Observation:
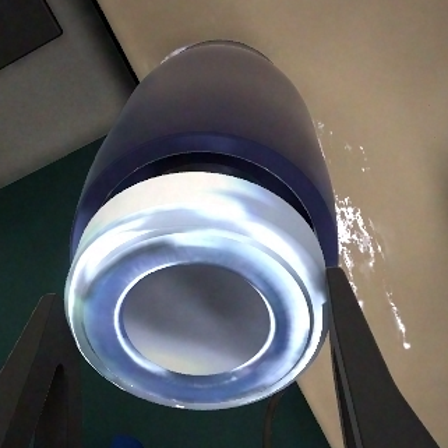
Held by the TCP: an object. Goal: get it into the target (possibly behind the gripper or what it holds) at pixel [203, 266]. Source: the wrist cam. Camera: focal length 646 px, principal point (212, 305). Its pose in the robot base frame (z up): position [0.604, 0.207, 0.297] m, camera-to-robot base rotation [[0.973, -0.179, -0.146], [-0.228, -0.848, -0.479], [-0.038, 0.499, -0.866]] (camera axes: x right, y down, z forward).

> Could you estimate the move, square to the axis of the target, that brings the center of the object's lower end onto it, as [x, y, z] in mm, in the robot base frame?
[-1.0, -3.8, 0.0]
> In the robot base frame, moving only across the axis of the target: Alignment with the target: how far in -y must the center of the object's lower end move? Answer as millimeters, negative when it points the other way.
3.8
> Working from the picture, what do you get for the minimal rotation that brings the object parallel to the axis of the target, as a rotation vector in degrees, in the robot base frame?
[-9, 3, 0]
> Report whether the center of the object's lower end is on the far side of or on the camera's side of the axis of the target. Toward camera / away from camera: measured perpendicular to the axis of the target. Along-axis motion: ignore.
camera's side
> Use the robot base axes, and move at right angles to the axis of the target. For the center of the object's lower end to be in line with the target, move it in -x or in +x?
-x
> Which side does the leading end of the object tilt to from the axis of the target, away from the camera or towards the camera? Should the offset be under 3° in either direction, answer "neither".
towards
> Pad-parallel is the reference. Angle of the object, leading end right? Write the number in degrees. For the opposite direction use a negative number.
0
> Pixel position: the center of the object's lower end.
(200, 284)
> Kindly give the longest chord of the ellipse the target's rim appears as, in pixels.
233
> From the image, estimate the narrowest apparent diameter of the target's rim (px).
208
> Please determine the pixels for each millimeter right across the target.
3.7
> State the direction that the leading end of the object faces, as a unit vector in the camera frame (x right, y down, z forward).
[0.04, -0.64, 0.77]
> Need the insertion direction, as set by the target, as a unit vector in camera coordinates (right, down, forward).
[0.04, -0.50, 0.87]
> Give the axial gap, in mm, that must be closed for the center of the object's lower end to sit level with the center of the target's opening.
17.7 mm
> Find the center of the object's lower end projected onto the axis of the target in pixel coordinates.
(199, 298)
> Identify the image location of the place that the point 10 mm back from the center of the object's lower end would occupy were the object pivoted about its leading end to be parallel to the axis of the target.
(197, 305)
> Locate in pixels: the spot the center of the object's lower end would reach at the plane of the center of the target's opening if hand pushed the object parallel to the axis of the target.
(203, 252)
